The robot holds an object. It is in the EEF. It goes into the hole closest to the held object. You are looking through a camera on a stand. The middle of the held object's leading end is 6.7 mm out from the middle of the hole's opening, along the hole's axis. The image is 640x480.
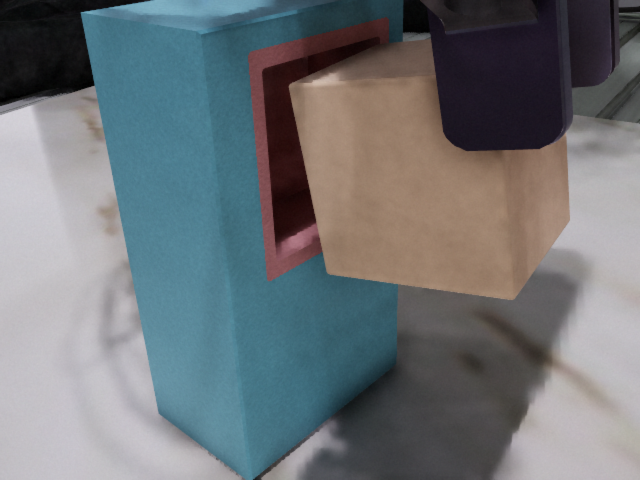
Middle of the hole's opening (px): (328, 147)
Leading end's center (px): (352, 155)
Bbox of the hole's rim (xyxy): [261, 35, 380, 262]
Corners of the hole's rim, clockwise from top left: (261, 68), (380, 35), (379, 206), (276, 262)
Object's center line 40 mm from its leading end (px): (501, 158)
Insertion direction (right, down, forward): [-0.74, -0.29, 0.61]
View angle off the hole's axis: 51°
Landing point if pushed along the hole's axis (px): (333, 150)
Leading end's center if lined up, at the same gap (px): (348, 153)
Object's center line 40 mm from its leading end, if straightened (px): (490, 194)
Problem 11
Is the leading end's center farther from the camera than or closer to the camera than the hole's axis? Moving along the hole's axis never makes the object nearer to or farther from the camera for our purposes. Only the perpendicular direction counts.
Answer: Farther
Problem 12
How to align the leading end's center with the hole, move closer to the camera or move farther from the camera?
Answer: Closer
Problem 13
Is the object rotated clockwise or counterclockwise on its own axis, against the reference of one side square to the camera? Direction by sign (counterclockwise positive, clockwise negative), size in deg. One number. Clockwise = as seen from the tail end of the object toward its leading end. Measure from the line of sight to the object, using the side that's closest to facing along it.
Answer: 20
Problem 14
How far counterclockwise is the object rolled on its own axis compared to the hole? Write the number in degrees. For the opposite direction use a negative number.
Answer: 2
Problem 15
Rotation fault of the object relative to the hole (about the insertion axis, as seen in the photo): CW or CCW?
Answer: CCW
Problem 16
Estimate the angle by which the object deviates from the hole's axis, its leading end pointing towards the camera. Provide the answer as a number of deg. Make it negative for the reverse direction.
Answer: 3
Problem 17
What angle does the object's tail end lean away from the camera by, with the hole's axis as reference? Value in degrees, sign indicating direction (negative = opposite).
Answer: 3
